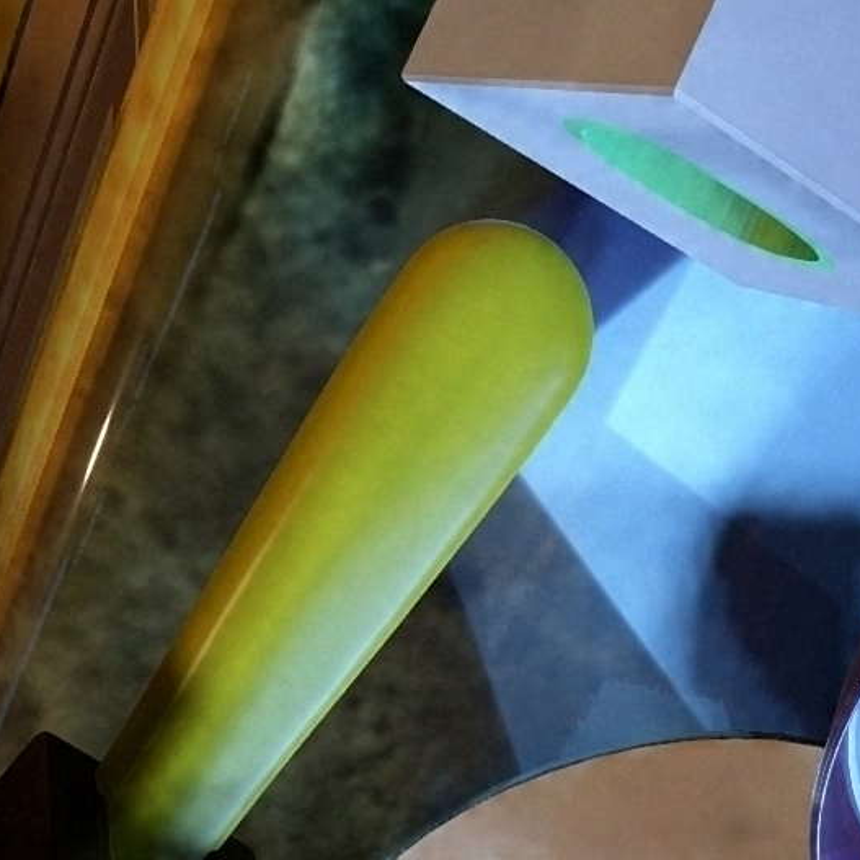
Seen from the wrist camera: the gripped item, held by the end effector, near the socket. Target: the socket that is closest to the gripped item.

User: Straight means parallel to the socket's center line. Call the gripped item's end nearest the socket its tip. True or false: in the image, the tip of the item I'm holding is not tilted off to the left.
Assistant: True
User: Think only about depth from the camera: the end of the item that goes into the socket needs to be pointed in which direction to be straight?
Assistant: Toward the camera
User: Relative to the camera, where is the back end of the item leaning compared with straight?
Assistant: Toward the camera
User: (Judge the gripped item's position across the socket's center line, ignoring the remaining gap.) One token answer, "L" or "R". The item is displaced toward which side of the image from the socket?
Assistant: L
